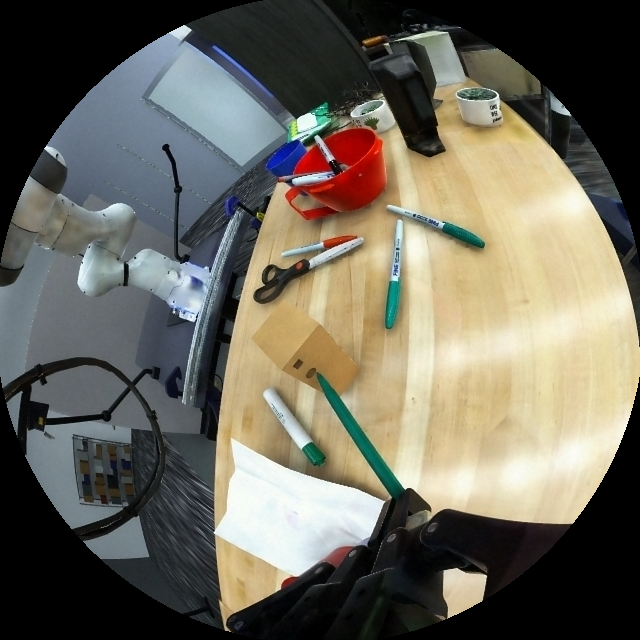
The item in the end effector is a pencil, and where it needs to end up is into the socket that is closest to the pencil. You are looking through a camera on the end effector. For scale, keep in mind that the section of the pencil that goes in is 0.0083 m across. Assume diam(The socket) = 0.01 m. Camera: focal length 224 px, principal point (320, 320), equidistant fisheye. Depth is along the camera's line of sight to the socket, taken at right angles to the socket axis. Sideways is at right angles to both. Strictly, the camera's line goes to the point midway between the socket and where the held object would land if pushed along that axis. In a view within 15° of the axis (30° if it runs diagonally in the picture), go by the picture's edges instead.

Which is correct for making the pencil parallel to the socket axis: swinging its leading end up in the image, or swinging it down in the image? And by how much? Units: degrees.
Down, 14 degrees
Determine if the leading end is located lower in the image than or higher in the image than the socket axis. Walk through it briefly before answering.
Leading end at (316, 371), socket at (311, 373)
Gap along the axis ≈ 2.8 mm
Pushed straight in, it lands at (314, 370)
Its miss has a component of 4.5 px up in the image
Scale that way ≈ 1.28 px/mm
Offset = 4.5 / 1.28 = 3.5 mm
Final answer: Higher
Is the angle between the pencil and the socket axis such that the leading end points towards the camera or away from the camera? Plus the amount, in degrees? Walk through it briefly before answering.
If it were straight, the pencil would be seen about 58° from end-on
It's seen about 52° from end-on
Its tail end leans 58 - 52 = 6° towards the camera, so its leading end points away from the camera
Final answer: Away, 6 degrees
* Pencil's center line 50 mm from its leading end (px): (349, 422)
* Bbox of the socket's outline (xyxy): [306, 367, 316, 378]
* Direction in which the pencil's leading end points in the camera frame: [-0.43, -0.51, 0.74]
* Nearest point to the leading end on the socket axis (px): (313, 375)
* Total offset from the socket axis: 3.5 mm
